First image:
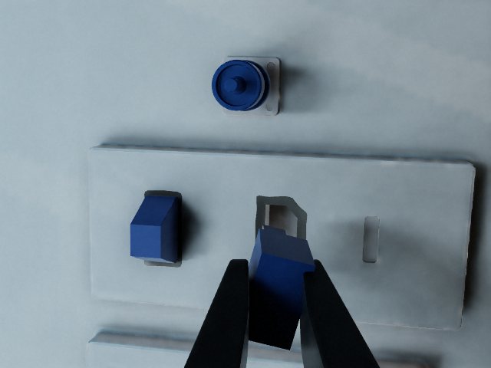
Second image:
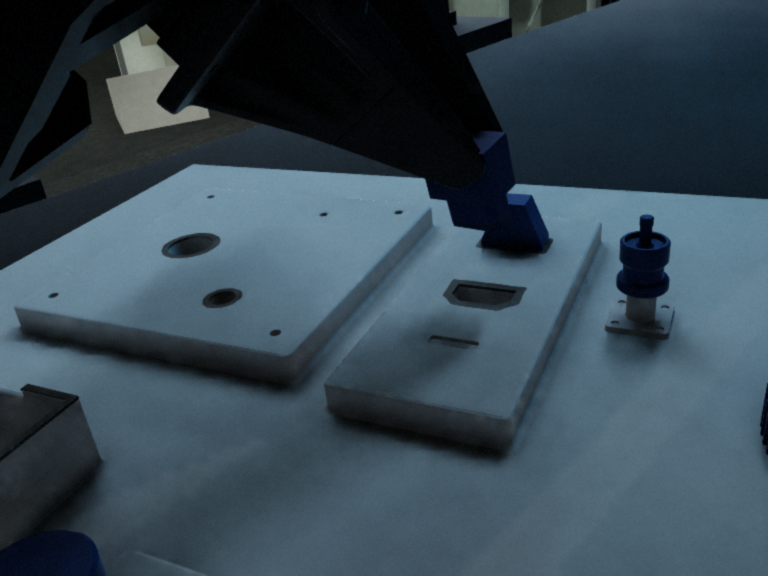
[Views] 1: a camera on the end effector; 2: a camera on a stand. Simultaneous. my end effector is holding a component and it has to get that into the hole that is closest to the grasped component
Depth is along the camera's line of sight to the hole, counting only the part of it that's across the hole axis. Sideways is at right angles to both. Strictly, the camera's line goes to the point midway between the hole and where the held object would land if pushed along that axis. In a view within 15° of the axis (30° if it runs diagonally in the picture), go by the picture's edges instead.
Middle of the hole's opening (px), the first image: [280, 234]
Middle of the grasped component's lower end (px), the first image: [269, 256]
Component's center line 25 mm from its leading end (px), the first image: [273, 299]
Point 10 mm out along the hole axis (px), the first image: [276, 243]
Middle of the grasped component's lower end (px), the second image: [479, 221]
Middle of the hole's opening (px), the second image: [482, 294]
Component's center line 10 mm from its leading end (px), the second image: [473, 191]
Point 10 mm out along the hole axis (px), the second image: [481, 265]
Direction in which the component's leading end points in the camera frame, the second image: [0.25, 0.79, 0.56]
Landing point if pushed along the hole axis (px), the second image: [482, 294]
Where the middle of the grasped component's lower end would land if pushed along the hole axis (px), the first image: [279, 234]

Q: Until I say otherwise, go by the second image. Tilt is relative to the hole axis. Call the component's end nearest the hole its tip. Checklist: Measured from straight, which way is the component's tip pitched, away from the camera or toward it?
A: The tip is pitched 7° away from the camera.

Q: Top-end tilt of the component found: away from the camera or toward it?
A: The top end is tilted 7° toward the camera.

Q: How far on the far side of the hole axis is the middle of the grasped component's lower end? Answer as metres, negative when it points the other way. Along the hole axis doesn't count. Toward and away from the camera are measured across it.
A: 0.0001

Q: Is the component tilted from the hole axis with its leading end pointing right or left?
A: Right
